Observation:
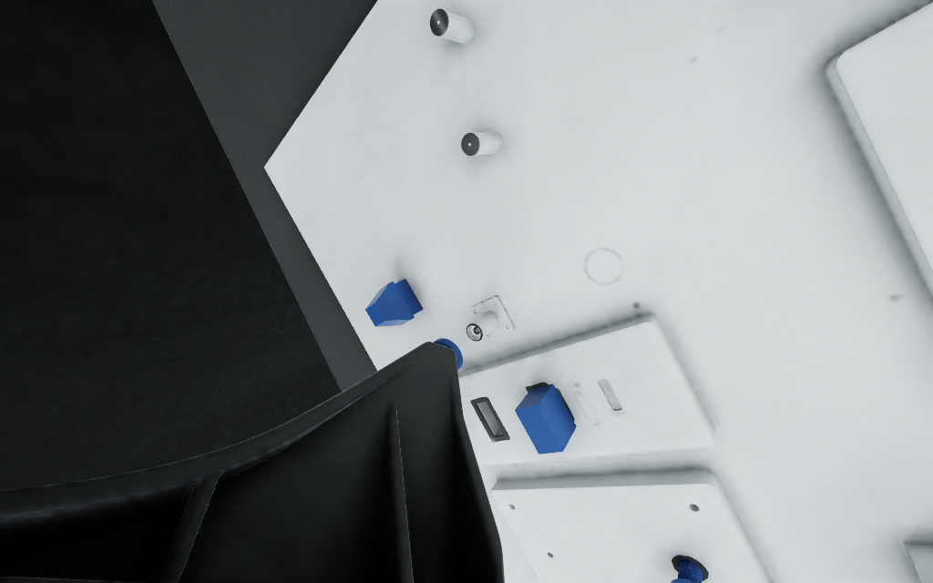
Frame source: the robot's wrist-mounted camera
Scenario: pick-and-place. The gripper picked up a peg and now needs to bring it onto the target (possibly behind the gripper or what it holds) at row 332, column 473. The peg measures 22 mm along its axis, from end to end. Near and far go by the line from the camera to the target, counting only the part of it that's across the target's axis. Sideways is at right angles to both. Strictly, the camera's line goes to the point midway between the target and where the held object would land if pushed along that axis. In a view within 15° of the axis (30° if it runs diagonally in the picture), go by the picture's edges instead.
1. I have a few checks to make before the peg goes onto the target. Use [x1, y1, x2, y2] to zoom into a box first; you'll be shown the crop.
[410, 290, 510, 390]
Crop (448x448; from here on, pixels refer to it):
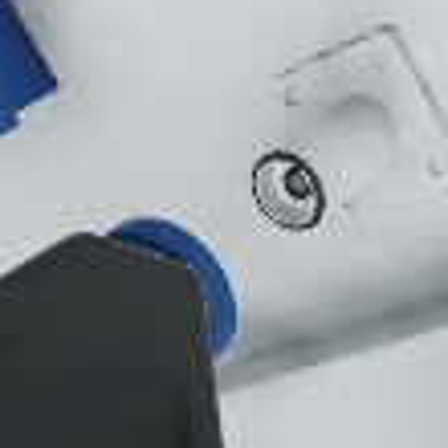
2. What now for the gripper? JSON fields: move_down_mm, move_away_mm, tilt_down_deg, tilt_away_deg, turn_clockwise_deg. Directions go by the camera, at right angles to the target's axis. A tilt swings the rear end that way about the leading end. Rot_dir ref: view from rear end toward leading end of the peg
{"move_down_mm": -0.4, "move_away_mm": 0.2, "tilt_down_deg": -1, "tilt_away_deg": 1, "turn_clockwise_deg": 0}
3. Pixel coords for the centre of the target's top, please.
(285, 193)
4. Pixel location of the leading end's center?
(169, 290)
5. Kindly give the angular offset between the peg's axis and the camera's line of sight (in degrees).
46 degrees
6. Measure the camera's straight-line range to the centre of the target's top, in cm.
17.0 cm
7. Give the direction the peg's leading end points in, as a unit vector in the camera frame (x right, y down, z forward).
[0.52, -0.33, 0.79]
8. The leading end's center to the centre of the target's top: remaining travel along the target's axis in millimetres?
20 mm
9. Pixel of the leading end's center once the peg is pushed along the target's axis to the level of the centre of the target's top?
(289, 195)
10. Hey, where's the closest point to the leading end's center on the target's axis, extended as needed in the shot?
(165, 287)
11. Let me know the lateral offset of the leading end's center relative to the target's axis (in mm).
0 mm
